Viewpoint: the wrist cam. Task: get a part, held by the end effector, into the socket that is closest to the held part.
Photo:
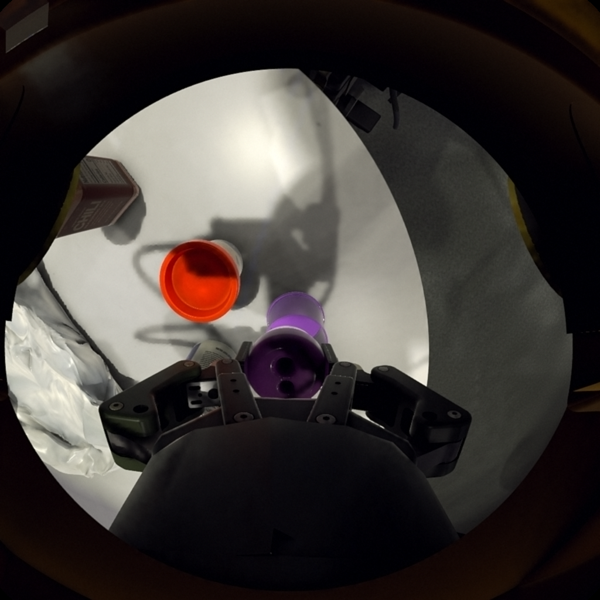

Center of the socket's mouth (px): (295, 344)
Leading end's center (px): (286, 355)
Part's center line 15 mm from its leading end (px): (286, 365)
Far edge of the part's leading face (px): (286, 382)
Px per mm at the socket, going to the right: 1.5
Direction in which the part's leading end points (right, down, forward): [-0.03, -0.22, 0.97]
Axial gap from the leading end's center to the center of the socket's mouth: 13 mm
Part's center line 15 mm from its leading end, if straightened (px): (286, 368)
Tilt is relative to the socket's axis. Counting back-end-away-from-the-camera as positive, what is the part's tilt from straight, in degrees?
-7.0 degrees
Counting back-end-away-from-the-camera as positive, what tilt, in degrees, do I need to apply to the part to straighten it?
7.0 degrees
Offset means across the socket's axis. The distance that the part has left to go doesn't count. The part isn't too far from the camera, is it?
Yes, it is.
